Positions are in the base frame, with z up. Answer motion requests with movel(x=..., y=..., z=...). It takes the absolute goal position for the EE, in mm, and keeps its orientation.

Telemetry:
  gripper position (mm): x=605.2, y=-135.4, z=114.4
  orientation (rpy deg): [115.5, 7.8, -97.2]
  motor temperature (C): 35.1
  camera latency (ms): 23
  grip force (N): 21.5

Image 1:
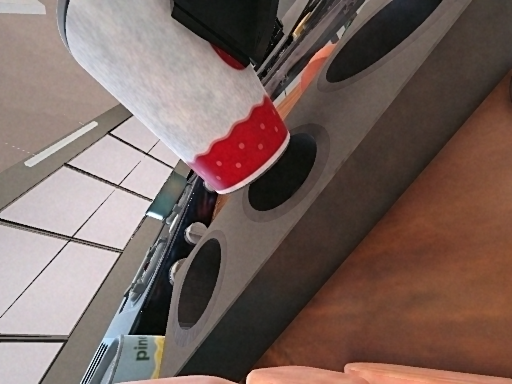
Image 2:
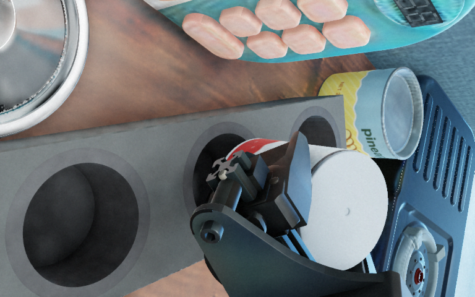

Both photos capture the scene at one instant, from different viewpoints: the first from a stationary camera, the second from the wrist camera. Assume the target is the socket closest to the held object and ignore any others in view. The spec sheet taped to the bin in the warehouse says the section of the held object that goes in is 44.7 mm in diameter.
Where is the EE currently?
x=605.2, y=-135.4, z=114.4
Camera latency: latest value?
23 ms
